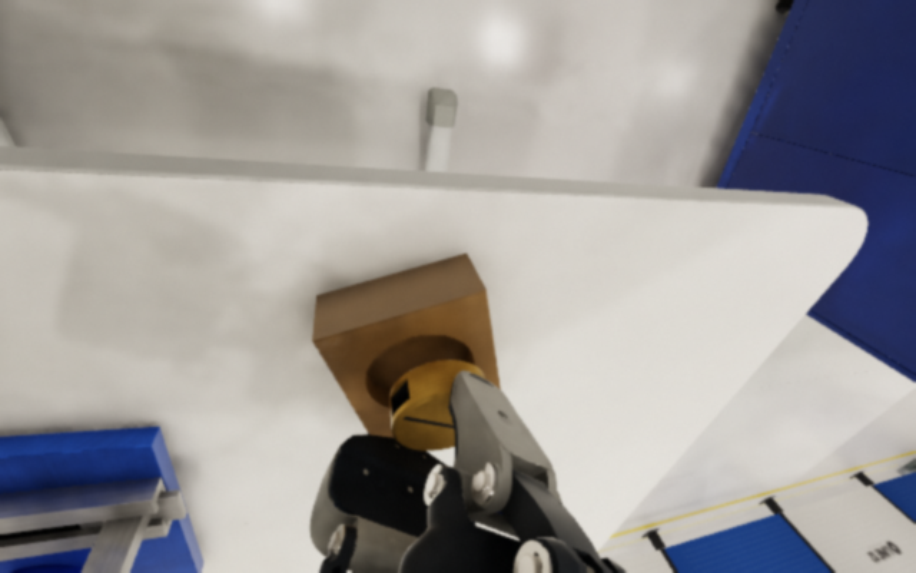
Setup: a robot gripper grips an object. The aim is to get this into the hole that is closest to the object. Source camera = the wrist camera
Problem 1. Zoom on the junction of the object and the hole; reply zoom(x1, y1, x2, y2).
zoom(310, 250, 580, 520)
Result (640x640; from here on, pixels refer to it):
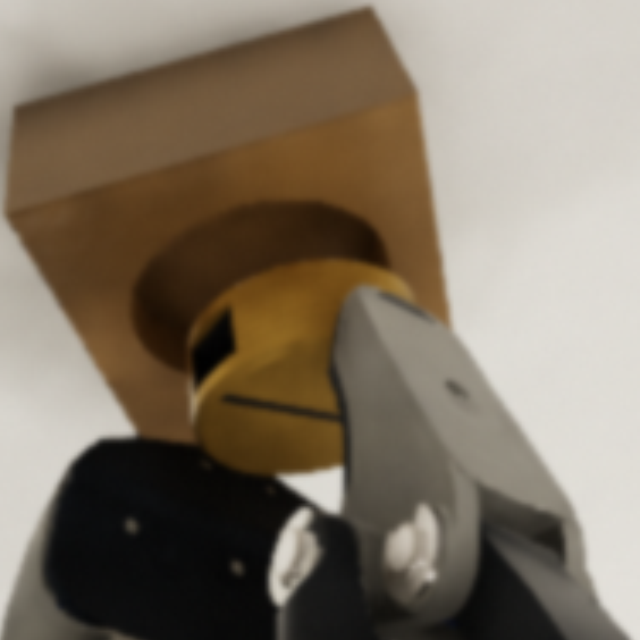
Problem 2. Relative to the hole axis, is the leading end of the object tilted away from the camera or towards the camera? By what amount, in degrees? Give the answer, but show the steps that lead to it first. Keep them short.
If it were straight, the object would be seen about 53° from end-on
It's seen about 56° from end-on
Its back end leans 56 - 53 = 3° away from the camera, so its leading end points towards the camera
=> towards, 3 degrees
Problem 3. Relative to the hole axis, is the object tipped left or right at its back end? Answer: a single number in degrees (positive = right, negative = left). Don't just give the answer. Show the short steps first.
Leading end at (303, 330)
10 mm back along its center line: (314, 381)
If it were straight, that would be at (316, 378)
The difference has a component of 2.8 px left
At about 6.14 px/mm, that's 2.8 / 6.14 = 0.5 mm
Its back end leans asin(0.5 / 10) = 3° that way, so its leading end points right
=> -3
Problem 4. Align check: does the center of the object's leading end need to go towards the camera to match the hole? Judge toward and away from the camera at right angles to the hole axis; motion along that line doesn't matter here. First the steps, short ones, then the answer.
Leading end at (303, 330), hole at (265, 296)
Gap along the axis ≈ 6.4 mm
Pushed straight in, it lands at (296, 301)
Its miss has a component of 12.9 px away from the camera
Scale that way ≈ 3.66 px/mm
Offset = 12.9 / 3.66 = 3.5 mm
=> yes
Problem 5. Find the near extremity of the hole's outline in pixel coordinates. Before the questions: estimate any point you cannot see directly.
(241, 205)
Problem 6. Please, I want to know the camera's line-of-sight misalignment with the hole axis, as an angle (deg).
50 degrees
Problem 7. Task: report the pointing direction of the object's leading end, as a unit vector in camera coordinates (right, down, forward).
[-0.21, -0.63, 0.75]
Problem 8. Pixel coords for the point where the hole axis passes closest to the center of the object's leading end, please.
(271, 325)
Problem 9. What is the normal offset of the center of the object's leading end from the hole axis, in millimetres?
6.2 mm
